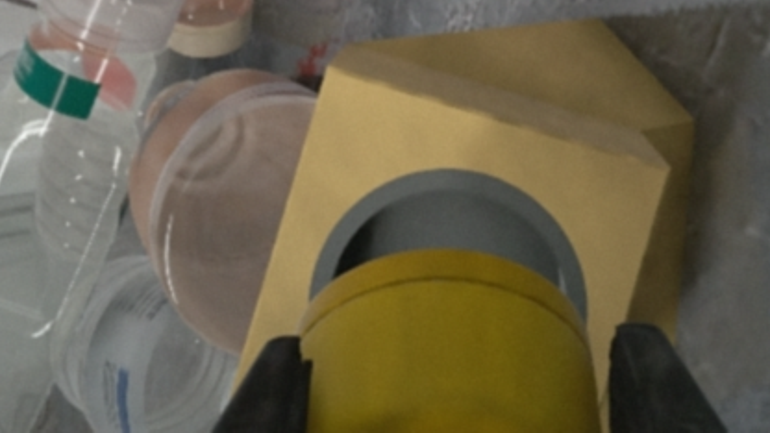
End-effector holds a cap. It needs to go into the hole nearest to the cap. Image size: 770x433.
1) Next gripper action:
Swing the cap's back end 26° toward the camera, pivoting on its leading end. Shift the cap 9.7 mm away from the camera. Then guide it straight in.
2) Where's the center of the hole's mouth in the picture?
[447, 308]
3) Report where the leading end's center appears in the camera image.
[441, 357]
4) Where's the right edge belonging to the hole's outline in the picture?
[567, 312]
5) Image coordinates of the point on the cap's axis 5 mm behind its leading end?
[441, 401]
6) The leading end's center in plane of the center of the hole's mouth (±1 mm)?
No
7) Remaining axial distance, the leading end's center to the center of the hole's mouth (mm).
36.7 mm
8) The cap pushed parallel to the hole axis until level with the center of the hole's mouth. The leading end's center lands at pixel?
[445, 238]
